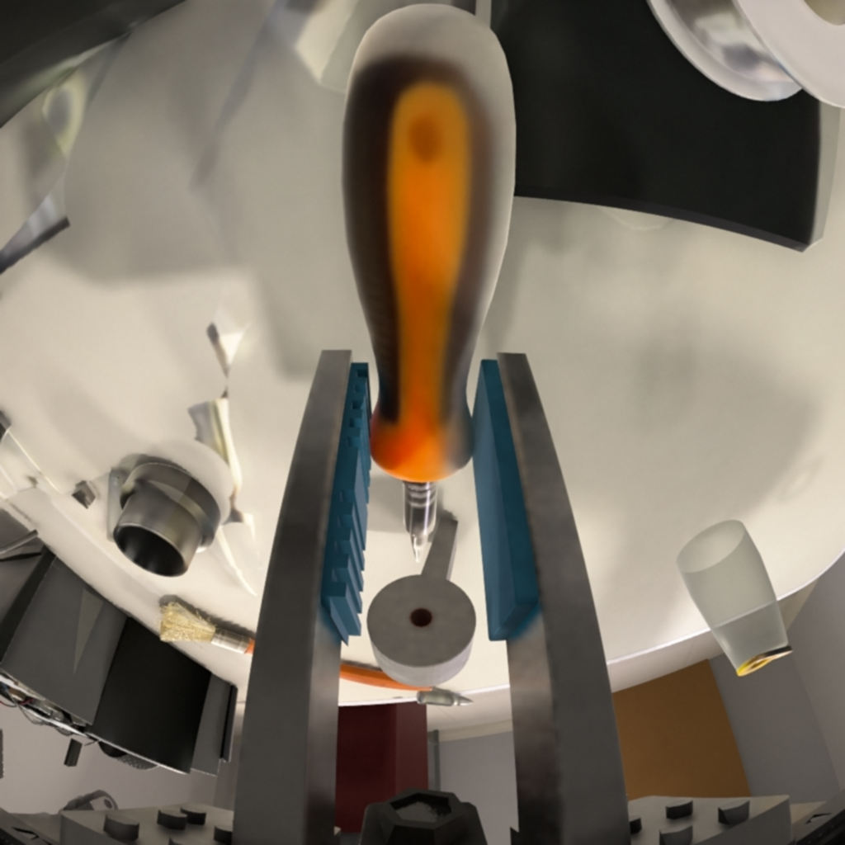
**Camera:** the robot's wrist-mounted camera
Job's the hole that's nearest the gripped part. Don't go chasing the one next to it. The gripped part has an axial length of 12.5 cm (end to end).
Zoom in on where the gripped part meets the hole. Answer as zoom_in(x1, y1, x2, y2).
zoom_in(320, 460, 510, 650)
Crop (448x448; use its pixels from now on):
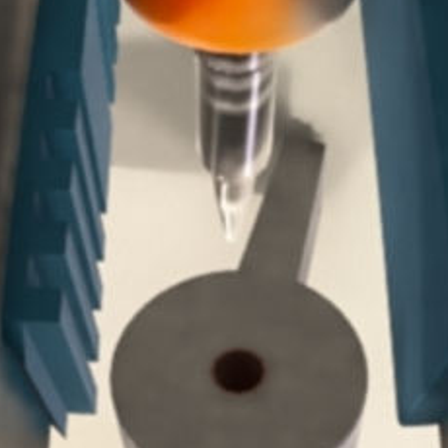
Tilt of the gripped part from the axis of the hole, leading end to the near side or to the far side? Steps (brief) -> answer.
Leading end at (232, 235)
30 mm back along its center line: (236, 75)
If it were straight, that would be at (227, 61)
The difference has a component of 13.8 px to the near side
At about 6.92 px/mm, that's 13.8 / 6.92 = 2.0 mm
Its back end leans asin(2.0 / 30) = 4° that way, so its leading end points to the far side
Final answer: Far side
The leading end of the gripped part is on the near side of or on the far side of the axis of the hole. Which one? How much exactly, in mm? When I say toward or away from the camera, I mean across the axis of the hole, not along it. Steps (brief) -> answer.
Leading end at (232, 235), hole at (238, 371)
Gap along the axis ≈ 35.0 mm
Pushed straight in, it lands at (236, 371)
Its miss has a component of 0.5 px to the near side
Scale that way ≈ 5.75 px/mm
Offset = 0.5 / 5.75 = 0.1 mm
Final answer: Near side, 0.1 mm
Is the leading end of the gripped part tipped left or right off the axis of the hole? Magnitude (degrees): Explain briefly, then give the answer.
Leading end at (232, 235)
30 mm back along its center line: (236, 75)
If it were straight, that would be at (227, 61)
The difference has a component of 8.0 px right
At about 9.95 px/mm, that's 8.0 / 9.95 = 0.8 mm
Its back end leans asin(0.8 / 30) = 2° that way, so its leading end points left
Final answer: Left, 2 degrees
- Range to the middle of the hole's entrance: 15.8 cm
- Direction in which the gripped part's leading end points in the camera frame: [-0.02, 0.77, 0.64]
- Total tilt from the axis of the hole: 4 degrees
